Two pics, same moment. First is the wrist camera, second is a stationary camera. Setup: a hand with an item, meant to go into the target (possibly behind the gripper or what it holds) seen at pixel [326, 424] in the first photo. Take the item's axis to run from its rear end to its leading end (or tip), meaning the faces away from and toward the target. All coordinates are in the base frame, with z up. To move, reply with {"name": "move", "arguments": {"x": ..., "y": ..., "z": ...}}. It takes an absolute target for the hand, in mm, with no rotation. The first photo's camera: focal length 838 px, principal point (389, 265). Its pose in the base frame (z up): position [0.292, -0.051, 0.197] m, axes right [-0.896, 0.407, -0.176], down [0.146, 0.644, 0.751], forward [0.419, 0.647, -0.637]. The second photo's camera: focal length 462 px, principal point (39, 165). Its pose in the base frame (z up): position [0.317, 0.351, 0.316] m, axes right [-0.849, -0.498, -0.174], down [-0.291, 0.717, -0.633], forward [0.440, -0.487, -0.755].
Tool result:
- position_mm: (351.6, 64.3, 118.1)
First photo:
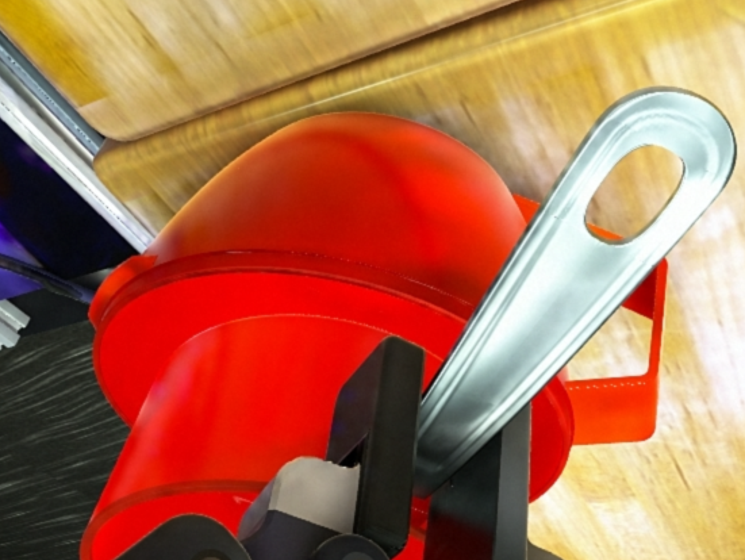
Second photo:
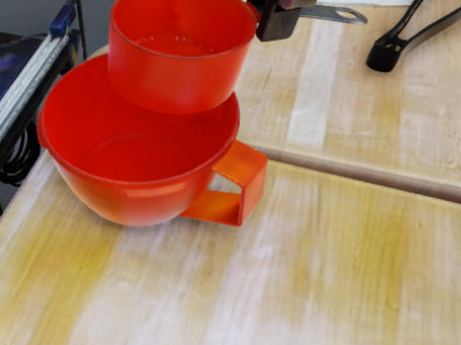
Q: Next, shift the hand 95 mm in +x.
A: {"name": "move", "arguments": {"x": 446.6, "y": 64.3, "z": 118.1}}
